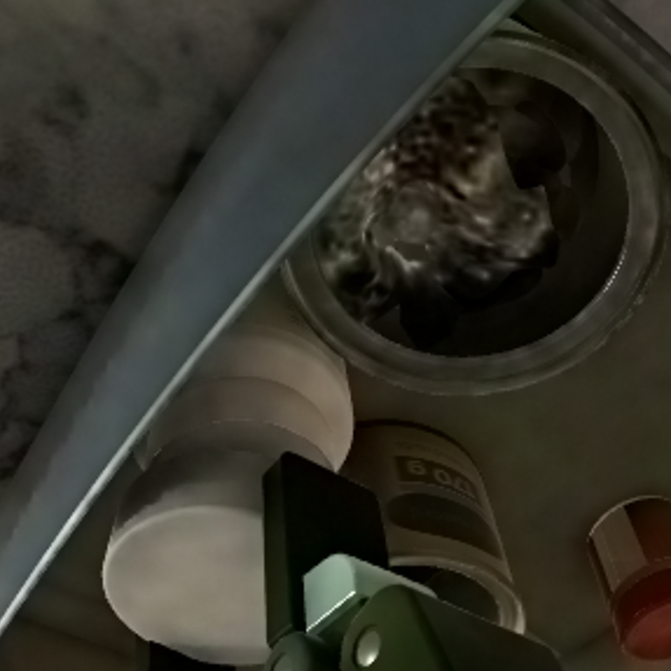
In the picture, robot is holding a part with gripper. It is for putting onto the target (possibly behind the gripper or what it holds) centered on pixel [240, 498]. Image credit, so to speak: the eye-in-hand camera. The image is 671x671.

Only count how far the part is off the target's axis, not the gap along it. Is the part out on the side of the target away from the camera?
Yes

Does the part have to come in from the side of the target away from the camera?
Yes

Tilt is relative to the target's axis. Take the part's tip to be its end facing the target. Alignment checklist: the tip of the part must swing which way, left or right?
left

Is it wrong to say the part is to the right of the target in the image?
Yes

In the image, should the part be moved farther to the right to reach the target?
Yes

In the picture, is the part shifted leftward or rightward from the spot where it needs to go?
It's shifted leftward.
